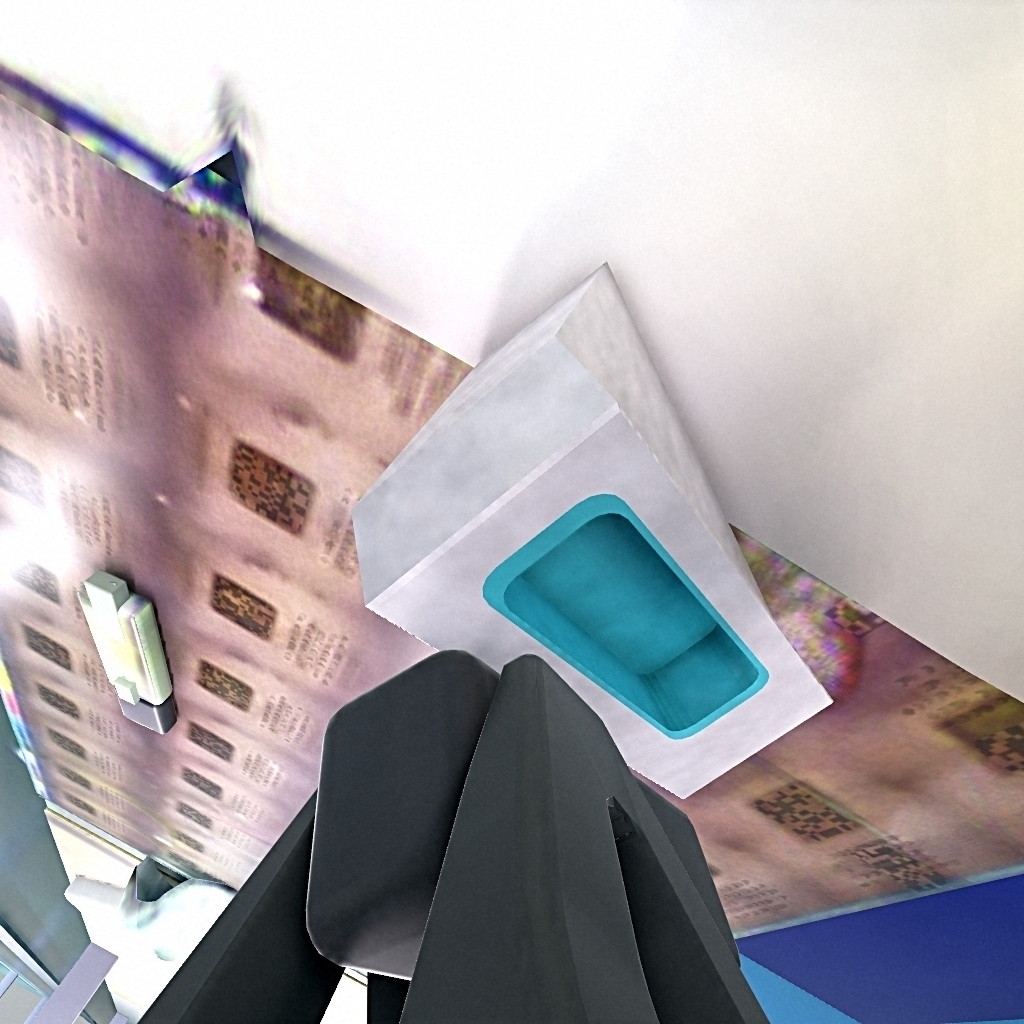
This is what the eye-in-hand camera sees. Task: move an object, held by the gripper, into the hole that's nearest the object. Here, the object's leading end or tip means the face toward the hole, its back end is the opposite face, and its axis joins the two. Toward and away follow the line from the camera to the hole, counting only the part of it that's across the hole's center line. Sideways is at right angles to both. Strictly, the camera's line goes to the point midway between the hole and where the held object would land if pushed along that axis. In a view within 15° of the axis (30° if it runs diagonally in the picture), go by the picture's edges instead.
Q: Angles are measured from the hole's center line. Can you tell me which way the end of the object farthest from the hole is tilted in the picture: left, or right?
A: Left

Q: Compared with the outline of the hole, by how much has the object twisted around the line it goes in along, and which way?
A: Clockwise, 2°.

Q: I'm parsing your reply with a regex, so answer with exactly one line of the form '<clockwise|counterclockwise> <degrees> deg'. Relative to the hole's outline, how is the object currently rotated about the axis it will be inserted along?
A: clockwise 2 deg

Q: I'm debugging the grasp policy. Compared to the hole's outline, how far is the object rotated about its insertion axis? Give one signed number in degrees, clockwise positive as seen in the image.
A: 2°

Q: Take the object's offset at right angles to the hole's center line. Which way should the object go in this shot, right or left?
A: It should go right.

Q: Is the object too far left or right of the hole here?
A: left

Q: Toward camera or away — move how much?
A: 10.0 mm away from the camera.

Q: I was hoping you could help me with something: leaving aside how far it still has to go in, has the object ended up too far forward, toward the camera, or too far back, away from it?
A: forward
